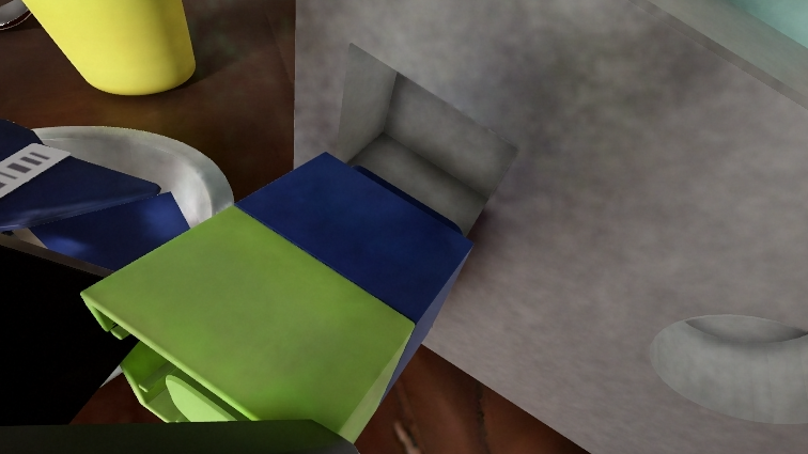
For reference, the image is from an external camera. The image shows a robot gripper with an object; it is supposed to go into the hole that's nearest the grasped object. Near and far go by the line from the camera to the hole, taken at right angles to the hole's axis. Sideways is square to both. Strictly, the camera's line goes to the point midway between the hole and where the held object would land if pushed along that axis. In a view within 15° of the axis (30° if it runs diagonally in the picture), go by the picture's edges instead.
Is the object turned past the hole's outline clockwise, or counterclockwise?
counterclockwise
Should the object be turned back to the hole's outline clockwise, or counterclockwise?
clockwise
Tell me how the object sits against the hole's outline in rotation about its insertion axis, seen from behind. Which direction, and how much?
Counterclockwise, 4 degrees
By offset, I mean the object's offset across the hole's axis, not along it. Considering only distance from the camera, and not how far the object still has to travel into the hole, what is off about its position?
It is too far from the camera
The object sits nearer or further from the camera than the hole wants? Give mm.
Further, 11.8 mm.
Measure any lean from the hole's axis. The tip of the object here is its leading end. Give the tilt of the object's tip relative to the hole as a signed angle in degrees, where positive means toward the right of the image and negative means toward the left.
+4°
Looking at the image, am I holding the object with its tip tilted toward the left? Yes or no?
No
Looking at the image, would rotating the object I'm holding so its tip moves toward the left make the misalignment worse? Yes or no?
No
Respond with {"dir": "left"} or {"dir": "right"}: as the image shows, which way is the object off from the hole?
{"dir": "right"}
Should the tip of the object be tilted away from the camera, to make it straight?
No
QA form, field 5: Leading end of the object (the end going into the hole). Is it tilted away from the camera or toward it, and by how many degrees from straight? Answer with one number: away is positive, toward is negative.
6°
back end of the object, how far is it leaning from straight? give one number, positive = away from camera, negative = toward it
-6°
